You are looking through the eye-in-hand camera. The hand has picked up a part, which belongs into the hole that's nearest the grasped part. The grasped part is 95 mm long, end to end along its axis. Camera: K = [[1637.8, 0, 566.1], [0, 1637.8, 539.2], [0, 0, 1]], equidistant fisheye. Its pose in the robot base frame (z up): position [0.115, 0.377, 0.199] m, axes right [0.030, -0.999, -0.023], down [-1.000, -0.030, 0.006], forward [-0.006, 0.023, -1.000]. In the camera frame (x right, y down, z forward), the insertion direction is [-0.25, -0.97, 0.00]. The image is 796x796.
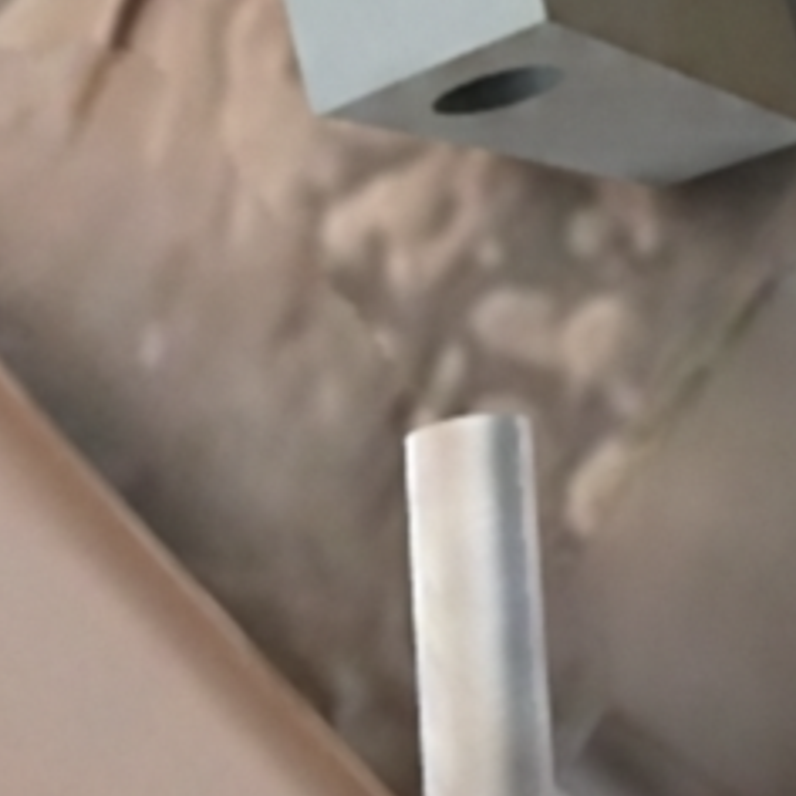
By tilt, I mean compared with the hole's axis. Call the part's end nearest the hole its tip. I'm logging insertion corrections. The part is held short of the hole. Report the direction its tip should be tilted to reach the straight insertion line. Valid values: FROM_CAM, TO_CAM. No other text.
TO_CAM
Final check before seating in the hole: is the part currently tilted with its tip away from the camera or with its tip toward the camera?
It is tilted with its tip 12° away from the camera.
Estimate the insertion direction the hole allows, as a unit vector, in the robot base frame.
[0.96, 0.28, 0.00]
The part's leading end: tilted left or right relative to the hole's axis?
Right
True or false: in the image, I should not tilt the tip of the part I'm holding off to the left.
False
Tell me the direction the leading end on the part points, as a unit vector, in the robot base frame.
[0.97, 0.11, -0.21]
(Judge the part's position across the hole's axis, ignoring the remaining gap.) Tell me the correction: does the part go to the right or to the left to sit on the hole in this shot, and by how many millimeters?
To the right, 10 millimeters
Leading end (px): [468, 424]
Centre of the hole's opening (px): [498, 90]
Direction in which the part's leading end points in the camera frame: [-0.07, -0.98, 0.20]
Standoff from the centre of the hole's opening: 27 mm
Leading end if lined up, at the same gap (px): [578, 394]
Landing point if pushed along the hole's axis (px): [391, 122]
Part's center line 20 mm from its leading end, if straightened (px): [527, 651]
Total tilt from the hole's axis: 15°
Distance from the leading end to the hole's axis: 10 mm
